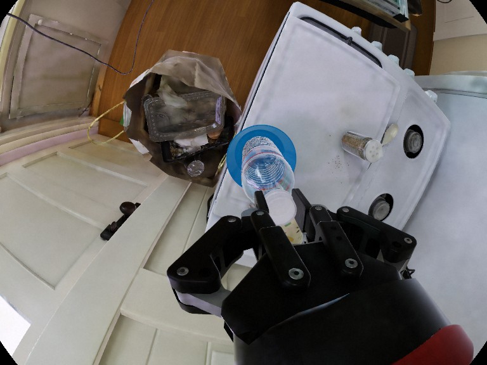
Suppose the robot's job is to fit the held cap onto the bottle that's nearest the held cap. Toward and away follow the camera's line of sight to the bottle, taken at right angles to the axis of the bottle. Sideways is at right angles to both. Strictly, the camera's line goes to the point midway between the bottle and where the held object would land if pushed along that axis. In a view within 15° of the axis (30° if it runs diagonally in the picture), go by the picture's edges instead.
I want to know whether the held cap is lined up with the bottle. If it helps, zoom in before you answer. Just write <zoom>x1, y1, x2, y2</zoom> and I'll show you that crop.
<zoom>200, 130, 300, 230</zoom>
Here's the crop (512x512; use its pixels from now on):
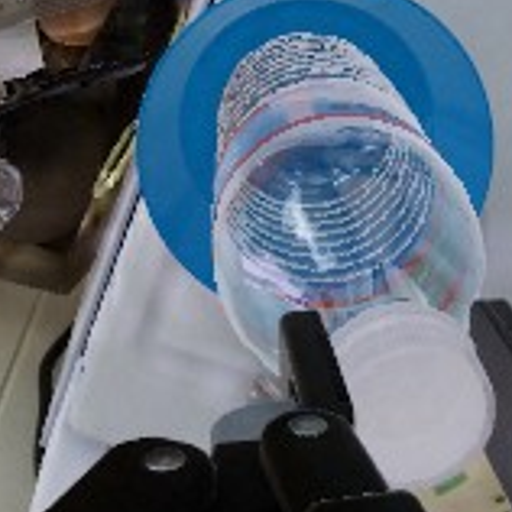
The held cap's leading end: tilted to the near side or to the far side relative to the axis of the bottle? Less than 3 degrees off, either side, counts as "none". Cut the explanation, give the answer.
none
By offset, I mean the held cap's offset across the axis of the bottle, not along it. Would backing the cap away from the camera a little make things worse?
No
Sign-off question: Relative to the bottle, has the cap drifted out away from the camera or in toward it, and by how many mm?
In toward the camera, 5.2 mm
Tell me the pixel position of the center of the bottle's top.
(379, 354)
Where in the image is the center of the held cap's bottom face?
(396, 380)
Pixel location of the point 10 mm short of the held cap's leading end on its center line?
(408, 408)
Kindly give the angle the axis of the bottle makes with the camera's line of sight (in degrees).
27.8
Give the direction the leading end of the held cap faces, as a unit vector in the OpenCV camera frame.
[-0.04, -0.36, 0.93]
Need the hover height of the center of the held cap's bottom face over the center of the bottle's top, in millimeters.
20.5
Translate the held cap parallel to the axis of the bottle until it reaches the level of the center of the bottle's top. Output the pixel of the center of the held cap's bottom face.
(378, 328)
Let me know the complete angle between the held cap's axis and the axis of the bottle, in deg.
1.7
